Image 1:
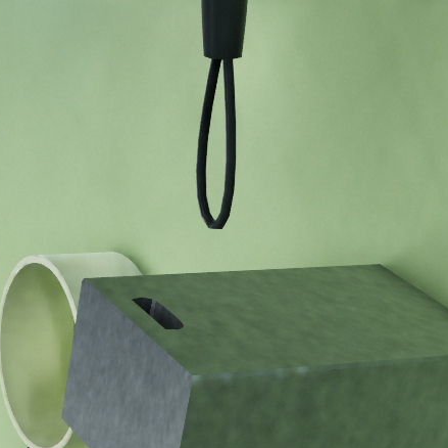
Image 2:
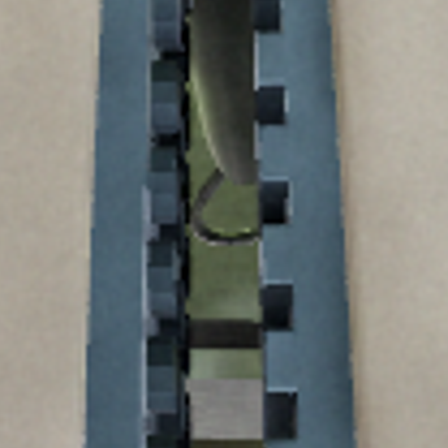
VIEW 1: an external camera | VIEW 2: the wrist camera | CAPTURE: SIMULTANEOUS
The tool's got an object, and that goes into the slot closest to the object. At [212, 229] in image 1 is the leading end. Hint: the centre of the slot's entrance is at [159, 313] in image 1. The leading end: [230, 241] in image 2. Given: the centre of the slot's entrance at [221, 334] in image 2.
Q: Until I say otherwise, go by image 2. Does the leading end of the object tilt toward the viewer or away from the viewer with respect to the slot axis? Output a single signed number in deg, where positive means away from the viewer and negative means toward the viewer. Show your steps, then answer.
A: If it were straight, the object would be seen about 26° from end-on
It's seen about 19° from end-on
Its rear end leans 26 - 19 = 7° toward the viewer, so its leading end points away from the viewer
=> 7

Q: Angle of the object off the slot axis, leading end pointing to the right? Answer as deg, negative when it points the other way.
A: 0

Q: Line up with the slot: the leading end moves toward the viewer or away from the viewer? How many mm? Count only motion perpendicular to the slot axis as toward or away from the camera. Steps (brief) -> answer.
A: Image 2: leading end at [230, 241], slot at [221, 334]
Image 1: leading end at [212, 229], slot at [159, 313]
Let g be the gap along the axis, d the offset away from image 2's camera, and s the offset to the right in image 2
s ≈ -0.1 mm
In image 2 it looks 10.3 mm out along the axis: 0.37 g + 0.93 d = 10.3
In image 1 it looks 12.9 mm out along the axis: 0.93 g + 0.17 d - 0.33 s = 12.9
Solving: g = 12.7 mm, d = 6.0 mm
=> toward, 6.0 mm
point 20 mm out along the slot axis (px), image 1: [182, 180]
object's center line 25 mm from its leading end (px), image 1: [226, 55]
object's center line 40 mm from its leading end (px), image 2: [244, 79]
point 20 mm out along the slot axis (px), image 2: [229, 263]
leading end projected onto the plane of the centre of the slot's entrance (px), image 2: [225, 287]
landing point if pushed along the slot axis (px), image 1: [197, 312]
